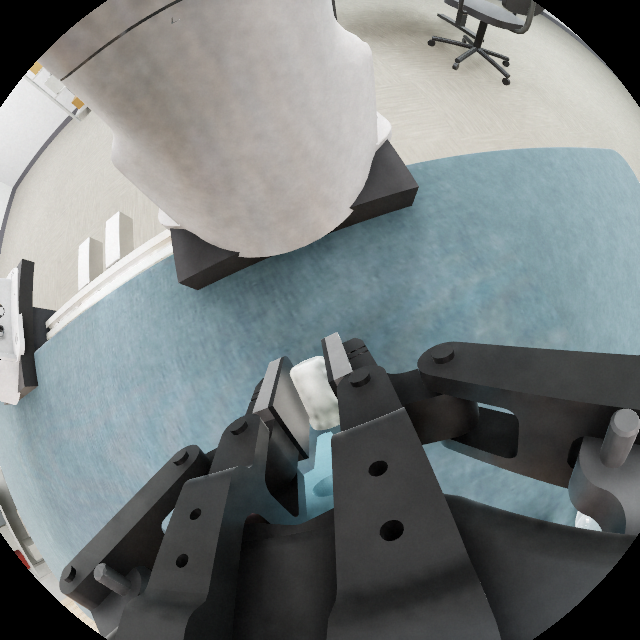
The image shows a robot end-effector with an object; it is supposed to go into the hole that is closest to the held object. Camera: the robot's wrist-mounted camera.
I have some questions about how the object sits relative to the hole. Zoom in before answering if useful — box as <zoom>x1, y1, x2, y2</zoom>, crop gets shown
<zoom>270, 310, 470, 510</zoom>
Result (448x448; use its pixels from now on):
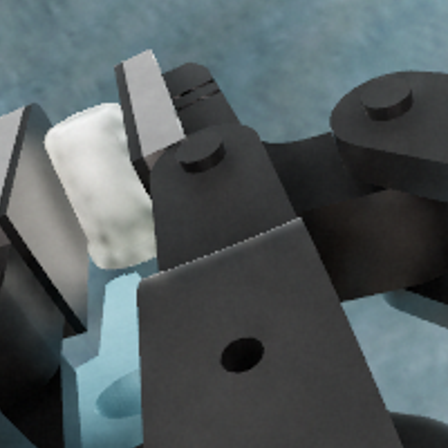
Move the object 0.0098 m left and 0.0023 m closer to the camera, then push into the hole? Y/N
No. Swing the object's tail end 10 degrees farther from the camera, pivoting on its leading end. Then make that move, and slide it straight in.
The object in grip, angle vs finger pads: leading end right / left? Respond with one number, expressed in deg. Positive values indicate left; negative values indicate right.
1
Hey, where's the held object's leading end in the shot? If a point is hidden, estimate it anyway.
[139, 242]
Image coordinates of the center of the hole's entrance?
[143, 388]
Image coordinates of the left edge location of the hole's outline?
[94, 408]
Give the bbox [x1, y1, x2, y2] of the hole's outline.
[94, 360, 192, 418]
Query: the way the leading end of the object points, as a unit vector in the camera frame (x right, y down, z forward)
[0.41, 0.91, 0.04]
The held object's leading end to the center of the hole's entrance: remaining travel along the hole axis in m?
0.0235 m
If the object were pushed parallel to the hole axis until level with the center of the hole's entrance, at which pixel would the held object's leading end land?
[193, 359]
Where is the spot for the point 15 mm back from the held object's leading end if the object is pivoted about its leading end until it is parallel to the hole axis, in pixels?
[102, 160]
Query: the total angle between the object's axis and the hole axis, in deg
11
